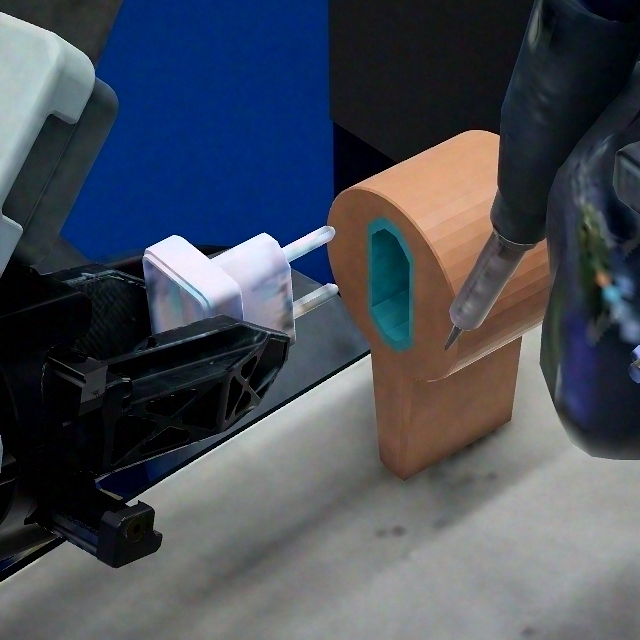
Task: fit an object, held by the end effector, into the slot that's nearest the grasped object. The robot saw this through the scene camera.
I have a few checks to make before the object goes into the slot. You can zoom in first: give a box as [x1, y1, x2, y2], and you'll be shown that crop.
[120, 0, 490, 370]
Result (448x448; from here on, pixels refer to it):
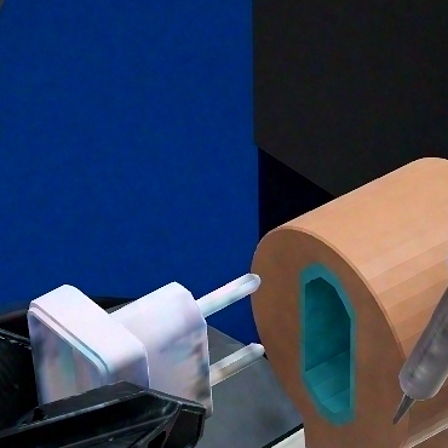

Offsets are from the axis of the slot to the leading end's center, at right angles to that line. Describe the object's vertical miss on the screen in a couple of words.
Too far up

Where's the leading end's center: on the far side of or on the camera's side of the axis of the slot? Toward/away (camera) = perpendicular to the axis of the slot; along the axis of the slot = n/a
Camera's side
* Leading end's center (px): (259, 314)
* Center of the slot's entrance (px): (327, 346)
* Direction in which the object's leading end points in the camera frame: [0.79, -0.43, 0.44]
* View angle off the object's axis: 63°
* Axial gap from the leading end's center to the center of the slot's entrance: 24 mm
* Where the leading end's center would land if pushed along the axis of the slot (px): (348, 269)
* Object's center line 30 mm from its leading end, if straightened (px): (144, 371)
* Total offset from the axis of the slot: 27 mm
